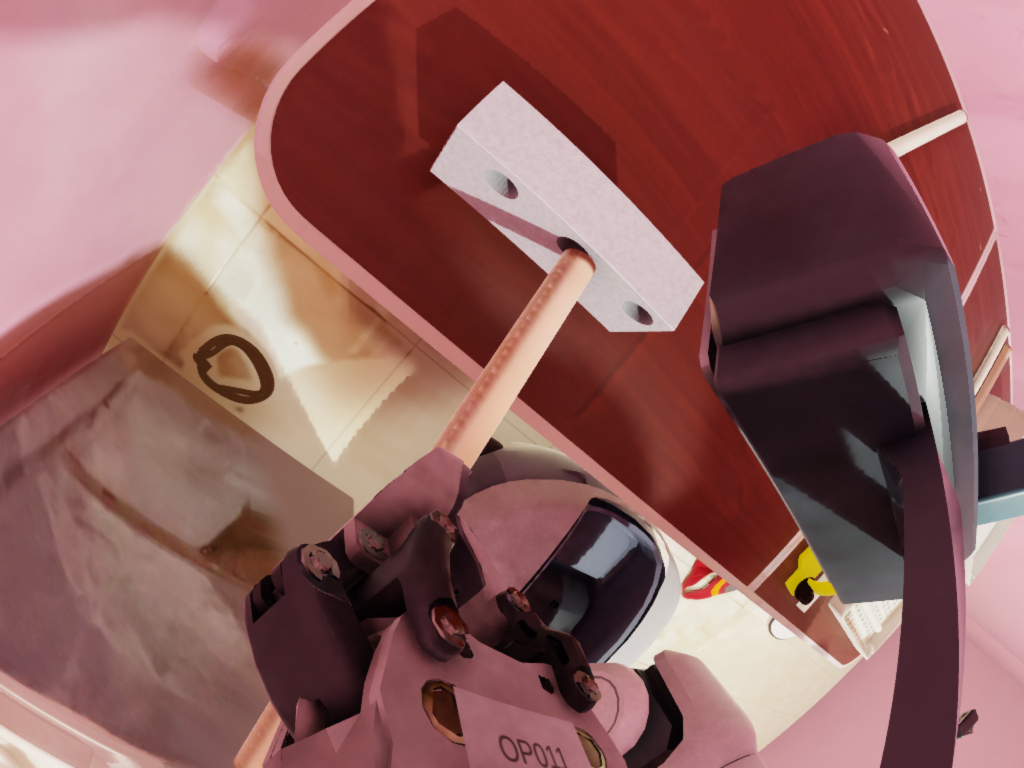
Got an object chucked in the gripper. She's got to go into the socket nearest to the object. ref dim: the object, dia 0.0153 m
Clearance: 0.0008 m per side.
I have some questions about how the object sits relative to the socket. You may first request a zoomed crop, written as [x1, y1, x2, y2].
[470, 200, 630, 360]
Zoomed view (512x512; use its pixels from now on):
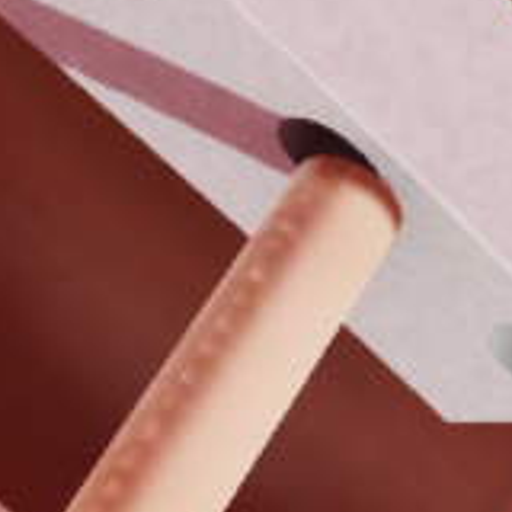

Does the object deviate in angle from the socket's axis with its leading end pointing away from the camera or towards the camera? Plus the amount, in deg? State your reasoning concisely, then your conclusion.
If it were straight, the object would be seen about 66° from end-on
It's seen about 56° from end-on
Its tail end leans 66 - 56 = 10° towards the camera, so its leading end points away from the camera
Final answer: 10° away

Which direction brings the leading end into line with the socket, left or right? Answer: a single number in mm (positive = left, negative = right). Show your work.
Leading end at [349, 198], socket at [330, 161]
Gap along the axis ≈ 2.6 mm
Pushed straight in, it lands at [360, 183]
Its miss has a component of 37.4 px right
Scale that way ≈ 7.66 px/mm
Offset = 37.4 / 7.66 = 4.9 mm
Final answer: 4.9

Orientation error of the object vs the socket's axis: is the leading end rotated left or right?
left
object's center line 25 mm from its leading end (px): [257, 338]
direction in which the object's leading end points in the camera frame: [0.51, -0.80, 0.31]
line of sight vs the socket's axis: 65°
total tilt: 10°
